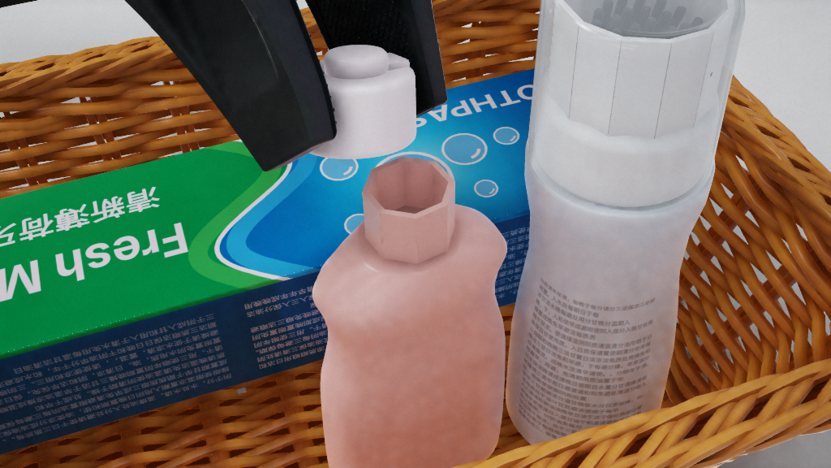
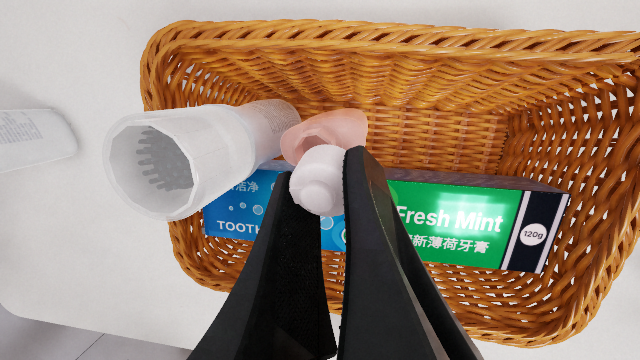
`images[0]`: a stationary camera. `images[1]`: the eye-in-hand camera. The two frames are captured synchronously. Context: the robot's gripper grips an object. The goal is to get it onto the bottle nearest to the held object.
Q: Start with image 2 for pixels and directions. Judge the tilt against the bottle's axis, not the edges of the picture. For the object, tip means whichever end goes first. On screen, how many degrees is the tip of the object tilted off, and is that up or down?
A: 19°, up
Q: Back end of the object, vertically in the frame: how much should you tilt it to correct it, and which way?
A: 19°, up
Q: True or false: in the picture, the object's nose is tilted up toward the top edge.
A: True
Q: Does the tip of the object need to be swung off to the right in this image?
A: No.
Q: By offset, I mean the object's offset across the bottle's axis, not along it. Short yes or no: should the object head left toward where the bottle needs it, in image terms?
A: Yes
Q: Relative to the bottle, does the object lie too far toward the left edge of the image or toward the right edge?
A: It lies too far toward the right edge.
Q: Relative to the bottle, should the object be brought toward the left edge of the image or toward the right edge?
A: It should be brought toward the left edge.
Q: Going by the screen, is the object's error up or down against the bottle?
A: The error is down on the screen.
